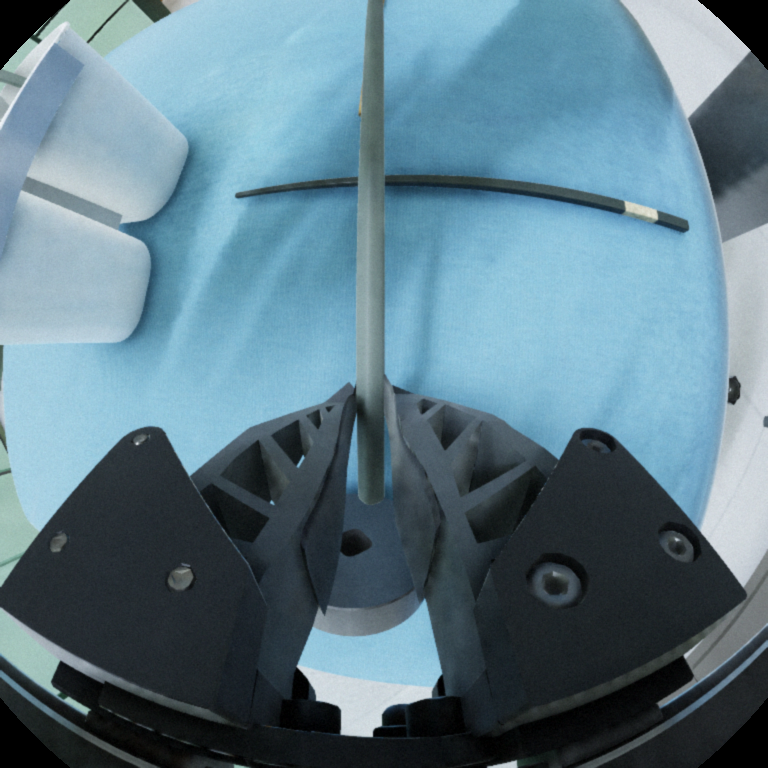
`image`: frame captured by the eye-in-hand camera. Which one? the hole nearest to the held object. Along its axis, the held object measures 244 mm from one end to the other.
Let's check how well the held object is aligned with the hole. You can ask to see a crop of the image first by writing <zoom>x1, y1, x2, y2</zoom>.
<zoom>280, 450, 470, 640</zoom>
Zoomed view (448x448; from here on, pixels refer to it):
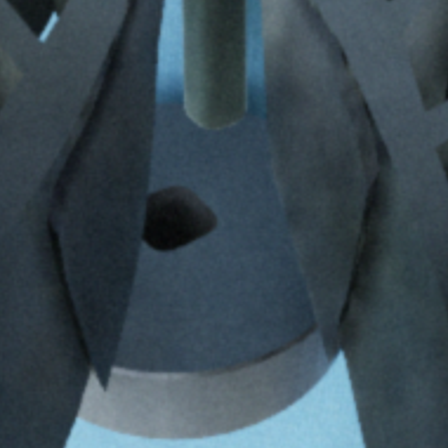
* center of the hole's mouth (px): (170, 217)
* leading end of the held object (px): (215, 118)
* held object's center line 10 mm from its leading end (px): (214, 50)
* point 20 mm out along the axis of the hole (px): (166, 117)
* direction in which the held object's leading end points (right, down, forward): [0.00, 0.98, 0.19]
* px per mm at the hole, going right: 6.7
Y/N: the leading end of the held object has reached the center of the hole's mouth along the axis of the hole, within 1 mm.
no
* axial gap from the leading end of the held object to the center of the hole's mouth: 22.4 mm
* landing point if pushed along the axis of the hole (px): (215, 232)
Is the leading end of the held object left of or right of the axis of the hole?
right
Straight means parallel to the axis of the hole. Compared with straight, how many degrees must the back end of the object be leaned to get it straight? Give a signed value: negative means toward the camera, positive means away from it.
-9°
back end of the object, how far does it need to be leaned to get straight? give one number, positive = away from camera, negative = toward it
-9°
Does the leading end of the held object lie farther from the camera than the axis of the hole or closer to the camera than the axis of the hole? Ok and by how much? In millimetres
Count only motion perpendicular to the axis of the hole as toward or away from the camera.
closer, 3.3 mm
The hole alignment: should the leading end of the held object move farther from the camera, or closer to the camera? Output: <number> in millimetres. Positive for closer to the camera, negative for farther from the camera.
-3.3
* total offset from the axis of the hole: 7.3 mm
